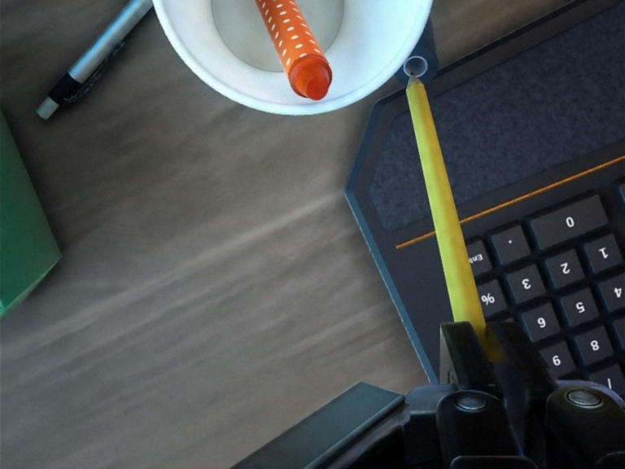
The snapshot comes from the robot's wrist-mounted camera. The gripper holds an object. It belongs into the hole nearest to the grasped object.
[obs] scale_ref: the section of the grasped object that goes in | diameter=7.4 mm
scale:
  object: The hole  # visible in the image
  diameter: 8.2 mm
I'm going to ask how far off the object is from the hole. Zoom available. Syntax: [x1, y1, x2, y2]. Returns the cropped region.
[360, 20, 460, 120]
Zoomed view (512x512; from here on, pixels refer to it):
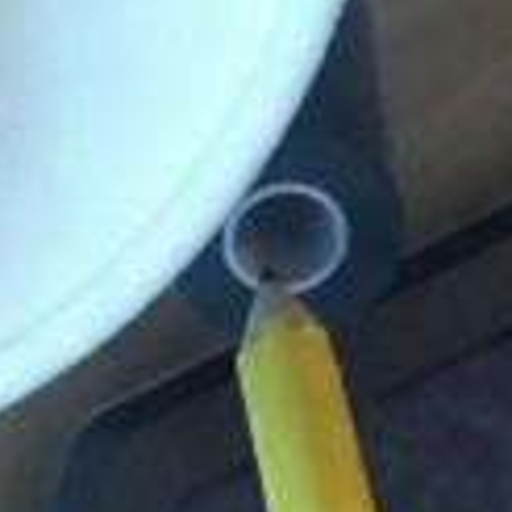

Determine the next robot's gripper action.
Swing the object's back end 3° to the left and 6° away from the viewer, pivoting on its leading end. Shift the object 1.8 mm to the right and 1.9 mm toward the viewer. Then guide it straight in.

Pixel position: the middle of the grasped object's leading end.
(265, 269)

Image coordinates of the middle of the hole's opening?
(285, 239)

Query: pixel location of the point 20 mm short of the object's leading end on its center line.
(292, 386)

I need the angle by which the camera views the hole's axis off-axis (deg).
31

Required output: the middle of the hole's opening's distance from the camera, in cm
29.7 cm

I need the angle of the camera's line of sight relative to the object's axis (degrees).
26

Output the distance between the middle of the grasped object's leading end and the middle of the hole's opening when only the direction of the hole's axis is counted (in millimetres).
0.9

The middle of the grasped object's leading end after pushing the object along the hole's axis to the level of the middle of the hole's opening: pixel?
(264, 263)

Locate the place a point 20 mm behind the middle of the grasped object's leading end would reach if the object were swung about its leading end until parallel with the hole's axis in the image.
(280, 414)
